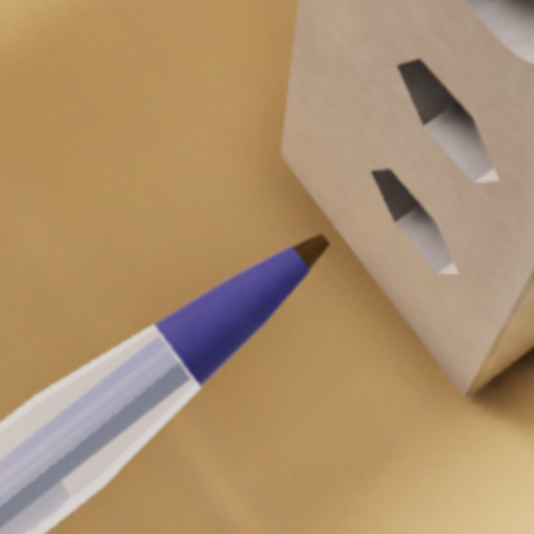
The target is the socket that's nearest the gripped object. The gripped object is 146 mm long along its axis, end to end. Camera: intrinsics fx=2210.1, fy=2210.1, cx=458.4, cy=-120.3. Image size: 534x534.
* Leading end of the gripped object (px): [327, 237]
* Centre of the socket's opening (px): [447, 121]
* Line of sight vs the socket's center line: 74°
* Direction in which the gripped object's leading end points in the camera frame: [0.78, -0.58, 0.25]
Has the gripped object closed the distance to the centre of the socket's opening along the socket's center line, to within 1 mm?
No
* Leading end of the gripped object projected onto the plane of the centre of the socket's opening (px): [447, 151]
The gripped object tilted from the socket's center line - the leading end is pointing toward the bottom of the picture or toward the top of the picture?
Up
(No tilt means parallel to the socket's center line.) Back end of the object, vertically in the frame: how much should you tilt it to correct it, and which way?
2°, up
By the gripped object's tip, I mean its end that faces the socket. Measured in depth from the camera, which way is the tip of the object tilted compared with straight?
Toward the camera
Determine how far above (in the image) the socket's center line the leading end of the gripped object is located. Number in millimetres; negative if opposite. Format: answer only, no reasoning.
-1.7
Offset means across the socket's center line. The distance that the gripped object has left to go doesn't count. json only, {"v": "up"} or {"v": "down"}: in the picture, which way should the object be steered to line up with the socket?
{"v": "up"}
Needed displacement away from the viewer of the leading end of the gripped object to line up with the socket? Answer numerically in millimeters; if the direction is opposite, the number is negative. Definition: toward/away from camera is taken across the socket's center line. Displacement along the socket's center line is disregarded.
-4.5
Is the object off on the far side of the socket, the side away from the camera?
Yes
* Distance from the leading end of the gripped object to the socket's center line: 4.8 mm
